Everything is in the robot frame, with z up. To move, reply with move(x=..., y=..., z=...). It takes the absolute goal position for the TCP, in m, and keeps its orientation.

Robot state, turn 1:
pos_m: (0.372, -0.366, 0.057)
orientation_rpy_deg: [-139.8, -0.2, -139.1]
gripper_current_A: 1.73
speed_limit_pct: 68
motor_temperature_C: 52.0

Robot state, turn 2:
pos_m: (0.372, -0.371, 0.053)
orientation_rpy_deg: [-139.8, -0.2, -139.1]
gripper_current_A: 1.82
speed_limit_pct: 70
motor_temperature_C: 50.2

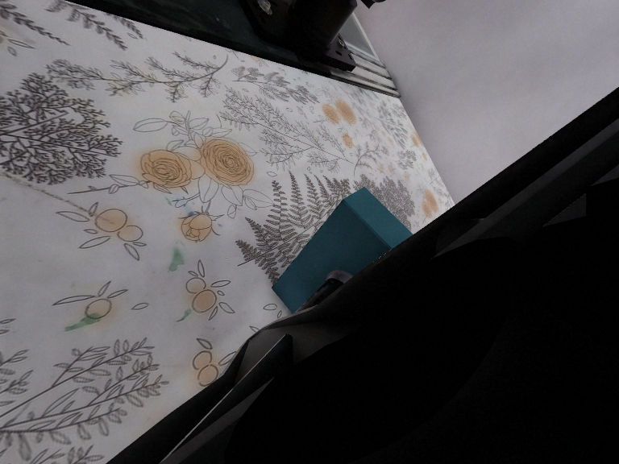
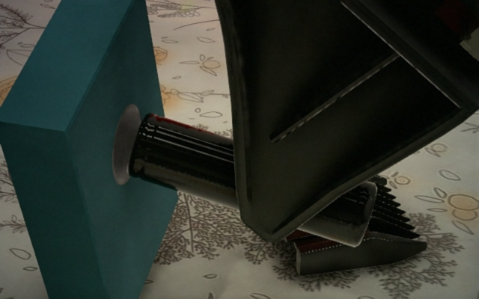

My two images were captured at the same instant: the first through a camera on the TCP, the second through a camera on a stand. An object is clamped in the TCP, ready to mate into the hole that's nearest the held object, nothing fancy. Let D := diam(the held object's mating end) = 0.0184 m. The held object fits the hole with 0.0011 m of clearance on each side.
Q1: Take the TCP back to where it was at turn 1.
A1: move(x=0.372, y=-0.366, z=0.057)
